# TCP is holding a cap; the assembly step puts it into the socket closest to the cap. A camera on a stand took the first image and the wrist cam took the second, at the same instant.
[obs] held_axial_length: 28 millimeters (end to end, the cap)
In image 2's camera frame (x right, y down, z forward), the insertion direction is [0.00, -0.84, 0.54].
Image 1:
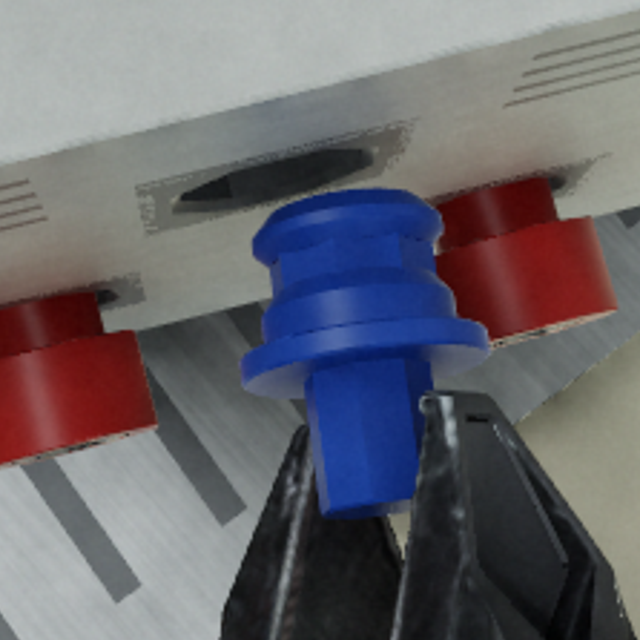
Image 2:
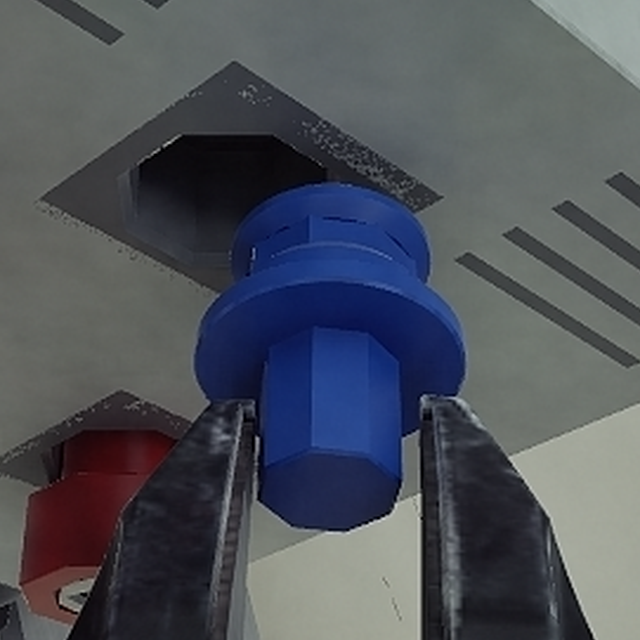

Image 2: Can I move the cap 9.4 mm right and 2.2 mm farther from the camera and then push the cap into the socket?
Not yet. That move goes the wrong way. Swing the cap's tail end 9° farther from the camera, pivoting on its leading end. Move the cap 9.4 mm left and 2.2 mm farther from the camera. Then slide it straight in.
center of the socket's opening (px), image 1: (272, 178)
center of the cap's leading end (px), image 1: (343, 210)
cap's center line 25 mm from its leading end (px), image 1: (380, 475)
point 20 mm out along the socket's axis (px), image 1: (323, 376)
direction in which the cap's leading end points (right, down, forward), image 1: [-0.12, -0.95, 0.29]
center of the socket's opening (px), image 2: (229, 201)
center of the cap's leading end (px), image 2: (330, 240)
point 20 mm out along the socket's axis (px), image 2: (224, 384)
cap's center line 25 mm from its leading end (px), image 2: (329, 463)
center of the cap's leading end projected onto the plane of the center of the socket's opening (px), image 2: (329, 187)
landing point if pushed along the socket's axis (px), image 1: (327, 149)
